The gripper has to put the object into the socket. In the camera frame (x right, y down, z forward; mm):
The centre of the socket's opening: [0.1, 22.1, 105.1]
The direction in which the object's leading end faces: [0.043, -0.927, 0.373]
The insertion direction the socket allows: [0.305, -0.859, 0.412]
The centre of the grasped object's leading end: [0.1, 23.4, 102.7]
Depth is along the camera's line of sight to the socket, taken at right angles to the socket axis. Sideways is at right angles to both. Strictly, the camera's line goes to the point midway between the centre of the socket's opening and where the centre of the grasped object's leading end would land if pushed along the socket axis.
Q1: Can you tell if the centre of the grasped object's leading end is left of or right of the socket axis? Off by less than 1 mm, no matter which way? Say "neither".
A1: neither

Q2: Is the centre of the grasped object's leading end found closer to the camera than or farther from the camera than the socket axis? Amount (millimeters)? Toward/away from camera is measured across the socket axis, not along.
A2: Closer, 1.6 mm

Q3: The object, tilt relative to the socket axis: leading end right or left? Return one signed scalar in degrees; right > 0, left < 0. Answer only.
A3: -15

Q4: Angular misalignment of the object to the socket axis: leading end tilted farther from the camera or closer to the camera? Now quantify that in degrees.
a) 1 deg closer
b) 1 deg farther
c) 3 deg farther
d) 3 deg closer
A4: d
